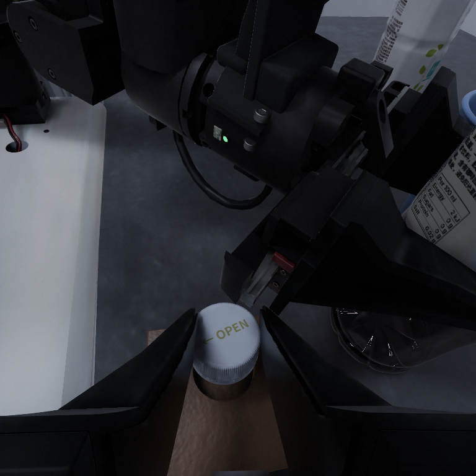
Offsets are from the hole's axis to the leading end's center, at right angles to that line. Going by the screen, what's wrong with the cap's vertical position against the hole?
It's high
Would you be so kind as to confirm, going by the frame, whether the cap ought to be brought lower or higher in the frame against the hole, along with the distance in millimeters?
Lower, 1.0 mm
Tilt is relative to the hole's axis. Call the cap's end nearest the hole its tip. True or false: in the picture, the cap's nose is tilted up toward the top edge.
False
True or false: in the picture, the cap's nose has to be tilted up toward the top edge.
True
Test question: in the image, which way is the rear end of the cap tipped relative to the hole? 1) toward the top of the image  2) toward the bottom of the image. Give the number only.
1
